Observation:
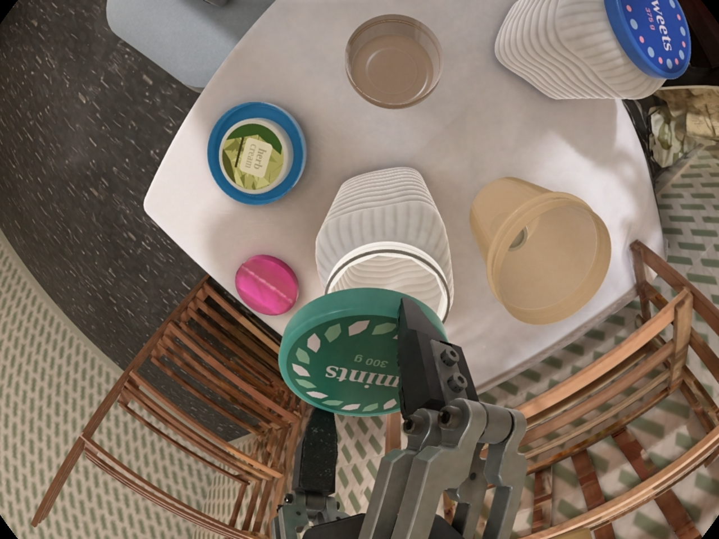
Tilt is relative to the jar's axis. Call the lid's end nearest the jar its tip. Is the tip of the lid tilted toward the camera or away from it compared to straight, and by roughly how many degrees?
Toward the camera, 3°
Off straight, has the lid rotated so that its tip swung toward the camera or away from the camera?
Toward the camera
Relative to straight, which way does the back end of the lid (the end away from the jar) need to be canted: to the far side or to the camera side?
Camera side
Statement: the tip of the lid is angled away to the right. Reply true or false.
false
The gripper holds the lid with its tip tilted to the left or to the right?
The tip is tilted to the left.
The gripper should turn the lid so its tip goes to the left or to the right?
So the tip goes to the right.
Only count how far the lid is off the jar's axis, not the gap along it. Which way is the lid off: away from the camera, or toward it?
toward
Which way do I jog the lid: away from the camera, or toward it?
away
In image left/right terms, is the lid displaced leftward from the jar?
Yes
